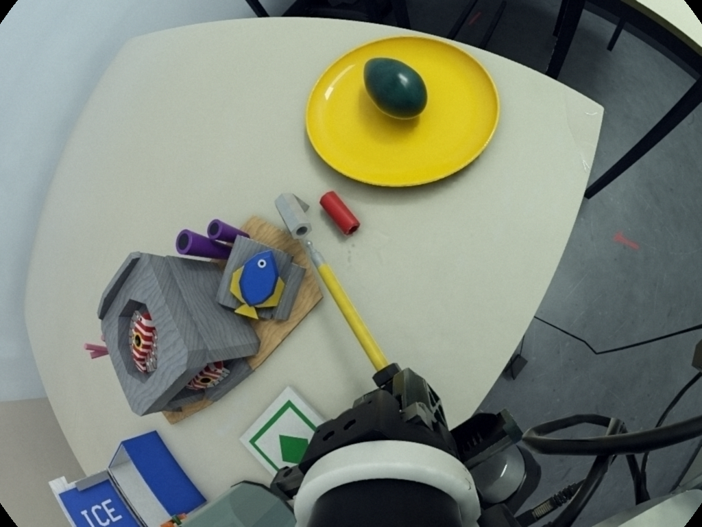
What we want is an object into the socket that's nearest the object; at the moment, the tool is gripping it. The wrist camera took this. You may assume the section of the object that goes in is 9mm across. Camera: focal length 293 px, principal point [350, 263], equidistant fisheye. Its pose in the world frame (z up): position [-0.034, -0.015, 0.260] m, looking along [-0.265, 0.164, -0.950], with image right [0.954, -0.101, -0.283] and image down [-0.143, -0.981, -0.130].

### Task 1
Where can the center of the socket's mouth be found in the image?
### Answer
[301, 231]
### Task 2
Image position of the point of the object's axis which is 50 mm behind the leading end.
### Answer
[334, 288]
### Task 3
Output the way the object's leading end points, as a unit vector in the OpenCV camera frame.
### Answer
[-0.49, -0.74, 0.46]
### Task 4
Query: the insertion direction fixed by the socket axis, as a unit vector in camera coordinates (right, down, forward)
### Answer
[-0.49, -0.74, 0.47]
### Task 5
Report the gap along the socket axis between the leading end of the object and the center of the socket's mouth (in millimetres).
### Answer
9 mm
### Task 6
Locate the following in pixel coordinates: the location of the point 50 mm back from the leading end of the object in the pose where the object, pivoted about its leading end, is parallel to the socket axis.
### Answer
[334, 287]
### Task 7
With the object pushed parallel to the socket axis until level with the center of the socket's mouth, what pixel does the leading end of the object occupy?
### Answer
[302, 232]
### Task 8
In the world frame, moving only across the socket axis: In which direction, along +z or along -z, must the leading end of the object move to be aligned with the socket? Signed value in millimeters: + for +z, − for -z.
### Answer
2
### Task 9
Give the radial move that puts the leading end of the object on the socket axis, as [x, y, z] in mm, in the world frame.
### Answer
[0.5, 0.8, 1.9]
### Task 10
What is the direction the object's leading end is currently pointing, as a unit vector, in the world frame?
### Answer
[-0.48, 0.85, -0.20]
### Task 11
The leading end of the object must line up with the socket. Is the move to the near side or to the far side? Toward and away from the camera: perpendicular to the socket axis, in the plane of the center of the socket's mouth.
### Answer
near side
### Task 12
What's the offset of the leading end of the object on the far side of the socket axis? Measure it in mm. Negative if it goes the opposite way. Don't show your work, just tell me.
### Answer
2
